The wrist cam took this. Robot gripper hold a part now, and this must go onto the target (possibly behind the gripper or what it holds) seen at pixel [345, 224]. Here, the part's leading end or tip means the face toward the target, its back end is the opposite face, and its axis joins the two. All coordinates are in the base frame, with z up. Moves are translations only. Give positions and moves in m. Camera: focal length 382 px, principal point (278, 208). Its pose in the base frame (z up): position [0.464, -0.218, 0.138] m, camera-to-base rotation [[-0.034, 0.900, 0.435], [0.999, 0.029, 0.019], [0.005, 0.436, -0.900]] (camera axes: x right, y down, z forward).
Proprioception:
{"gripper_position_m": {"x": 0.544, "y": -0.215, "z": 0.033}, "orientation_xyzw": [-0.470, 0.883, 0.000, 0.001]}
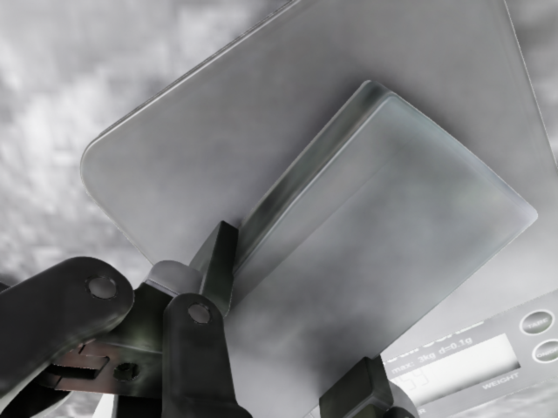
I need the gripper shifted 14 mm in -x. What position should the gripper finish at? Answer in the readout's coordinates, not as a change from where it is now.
{"x": 0.530, "y": -0.215, "z": 0.033}
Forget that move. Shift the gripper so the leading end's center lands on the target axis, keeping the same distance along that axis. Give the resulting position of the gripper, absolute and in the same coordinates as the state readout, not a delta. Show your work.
Now at {"x": 0.544, "y": -0.215, "z": 0.033}
Move by {"x": -0.017, "y": 0.018, "z": 0.000}
x: 0.544 - 0.017 = 0.527
y: -0.215 + 0.018 = -0.197
z: 0.033 + 0.000 = 0.033
=> {"x": 0.527, "y": -0.197, "z": 0.033}
